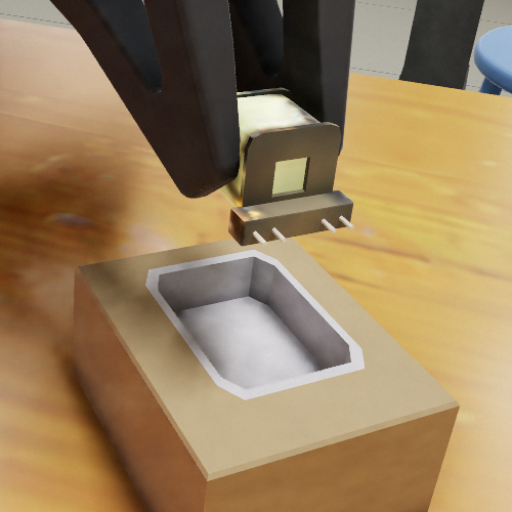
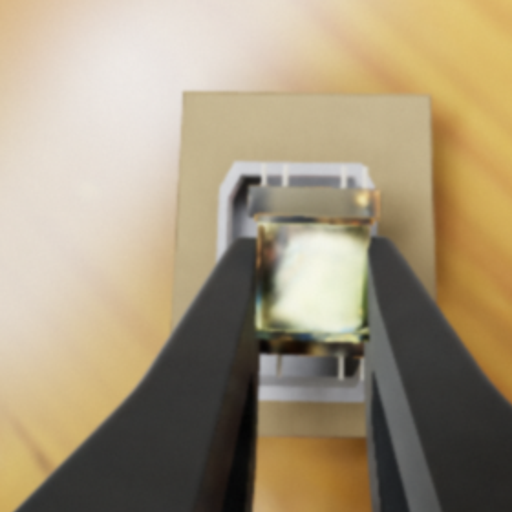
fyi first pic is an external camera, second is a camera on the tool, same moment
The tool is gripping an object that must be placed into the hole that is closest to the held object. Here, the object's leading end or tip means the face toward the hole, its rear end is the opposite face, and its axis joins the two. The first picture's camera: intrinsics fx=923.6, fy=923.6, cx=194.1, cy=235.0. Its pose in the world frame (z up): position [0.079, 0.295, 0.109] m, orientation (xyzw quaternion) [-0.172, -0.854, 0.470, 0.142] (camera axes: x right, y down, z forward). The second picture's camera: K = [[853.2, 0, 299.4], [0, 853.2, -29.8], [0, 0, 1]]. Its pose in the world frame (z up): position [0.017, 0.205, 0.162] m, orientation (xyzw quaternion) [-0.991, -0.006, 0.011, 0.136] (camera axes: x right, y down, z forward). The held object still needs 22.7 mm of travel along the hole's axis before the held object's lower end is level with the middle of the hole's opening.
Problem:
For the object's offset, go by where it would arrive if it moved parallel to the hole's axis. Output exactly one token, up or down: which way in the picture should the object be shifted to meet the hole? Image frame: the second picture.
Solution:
down
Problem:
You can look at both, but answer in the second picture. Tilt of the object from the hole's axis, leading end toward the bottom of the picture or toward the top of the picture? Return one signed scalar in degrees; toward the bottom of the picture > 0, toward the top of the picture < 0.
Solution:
-1
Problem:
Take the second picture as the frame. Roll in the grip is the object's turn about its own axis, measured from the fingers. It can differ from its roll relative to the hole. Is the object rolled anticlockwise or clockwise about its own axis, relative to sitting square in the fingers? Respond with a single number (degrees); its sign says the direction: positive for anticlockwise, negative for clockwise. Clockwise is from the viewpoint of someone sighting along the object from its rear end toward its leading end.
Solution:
-2
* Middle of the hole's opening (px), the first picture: [250, 316]
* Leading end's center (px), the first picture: [261, 202]
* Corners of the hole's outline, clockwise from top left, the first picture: [148, 276], [263, 254], [362, 359], [232, 393]
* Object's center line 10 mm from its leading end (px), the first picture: [269, 138]
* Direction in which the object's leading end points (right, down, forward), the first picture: [-0.07, 0.86, 0.51]
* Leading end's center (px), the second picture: [312, 267]
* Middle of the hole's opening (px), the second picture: [296, 277]
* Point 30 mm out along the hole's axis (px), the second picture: [290, 296]
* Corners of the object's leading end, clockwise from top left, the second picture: [251, 163], [379, 167], [377, 377], [242, 372]
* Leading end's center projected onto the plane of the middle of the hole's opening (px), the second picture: [313, 257]
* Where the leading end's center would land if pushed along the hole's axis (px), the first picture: [244, 330]
